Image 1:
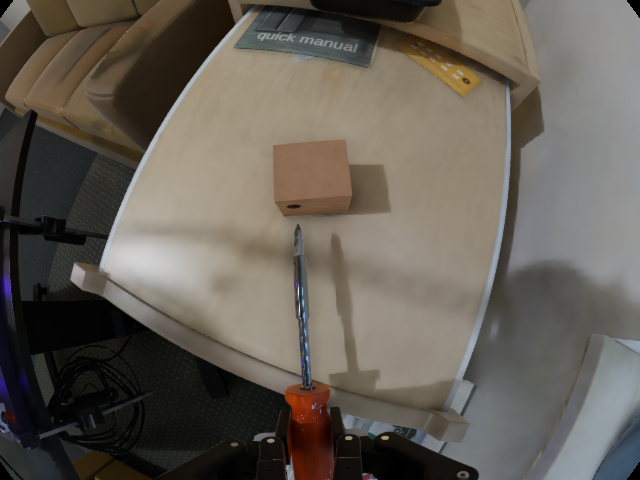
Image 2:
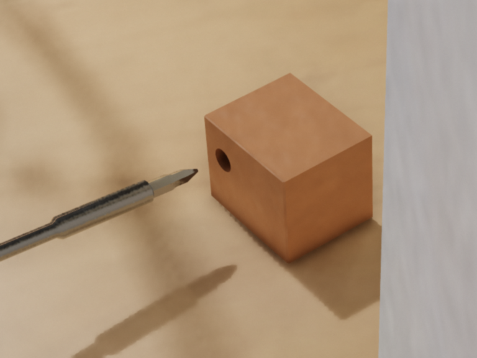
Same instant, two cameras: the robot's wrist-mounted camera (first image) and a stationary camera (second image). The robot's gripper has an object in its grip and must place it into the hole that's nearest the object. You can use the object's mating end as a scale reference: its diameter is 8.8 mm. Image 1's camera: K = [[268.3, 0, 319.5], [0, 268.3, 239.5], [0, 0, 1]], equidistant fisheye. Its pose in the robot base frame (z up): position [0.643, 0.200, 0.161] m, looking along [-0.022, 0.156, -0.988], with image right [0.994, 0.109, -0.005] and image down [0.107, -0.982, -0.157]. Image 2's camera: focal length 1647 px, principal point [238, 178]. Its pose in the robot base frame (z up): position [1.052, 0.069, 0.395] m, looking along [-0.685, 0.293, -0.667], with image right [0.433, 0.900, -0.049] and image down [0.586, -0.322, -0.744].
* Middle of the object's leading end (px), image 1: [297, 224]
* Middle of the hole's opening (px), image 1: [293, 206]
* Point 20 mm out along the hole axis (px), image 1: [295, 235]
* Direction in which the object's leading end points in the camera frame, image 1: [-0.06, -0.97, 0.25]
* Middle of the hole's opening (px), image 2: [223, 160]
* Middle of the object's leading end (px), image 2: [197, 170]
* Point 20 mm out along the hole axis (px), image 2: [179, 182]
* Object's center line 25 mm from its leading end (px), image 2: [140, 193]
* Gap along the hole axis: 13 mm
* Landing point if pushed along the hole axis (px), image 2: [226, 155]
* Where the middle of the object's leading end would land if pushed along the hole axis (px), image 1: [296, 204]
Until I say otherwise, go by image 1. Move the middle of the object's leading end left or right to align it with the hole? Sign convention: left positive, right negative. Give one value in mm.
2
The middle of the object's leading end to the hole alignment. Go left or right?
Left
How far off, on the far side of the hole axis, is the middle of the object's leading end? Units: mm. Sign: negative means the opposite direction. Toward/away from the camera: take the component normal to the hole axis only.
-4
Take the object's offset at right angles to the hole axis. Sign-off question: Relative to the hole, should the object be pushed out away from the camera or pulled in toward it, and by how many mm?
Out away from the camera, 4 mm
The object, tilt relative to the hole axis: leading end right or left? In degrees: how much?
Right, 1°
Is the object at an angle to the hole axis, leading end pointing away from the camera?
Yes
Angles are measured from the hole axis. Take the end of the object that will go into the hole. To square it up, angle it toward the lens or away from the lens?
Toward the lens
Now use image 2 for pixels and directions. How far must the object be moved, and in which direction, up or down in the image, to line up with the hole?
1 mm down
